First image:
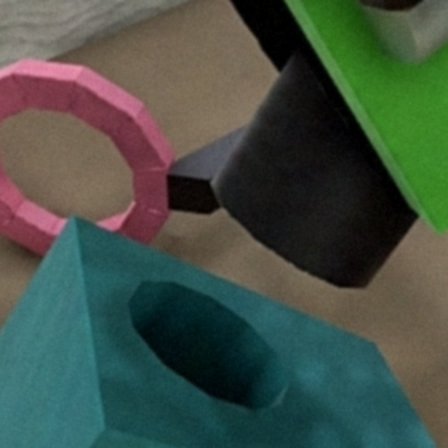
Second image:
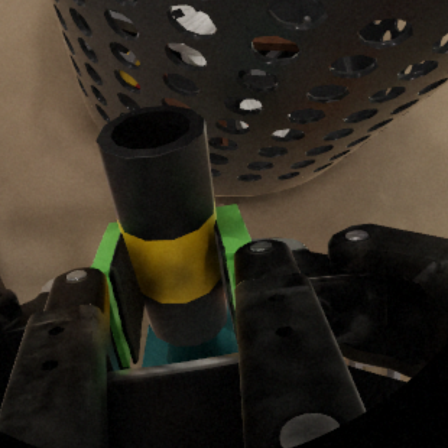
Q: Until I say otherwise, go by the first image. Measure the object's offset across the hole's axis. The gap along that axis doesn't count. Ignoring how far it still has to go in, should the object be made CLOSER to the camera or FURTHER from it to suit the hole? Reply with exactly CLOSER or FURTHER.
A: CLOSER

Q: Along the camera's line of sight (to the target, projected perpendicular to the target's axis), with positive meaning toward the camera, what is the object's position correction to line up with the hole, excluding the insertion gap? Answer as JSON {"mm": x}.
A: {"mm": 4.3}

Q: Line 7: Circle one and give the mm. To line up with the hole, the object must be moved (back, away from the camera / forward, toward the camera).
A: Forward, toward the camera, 4.3 mm
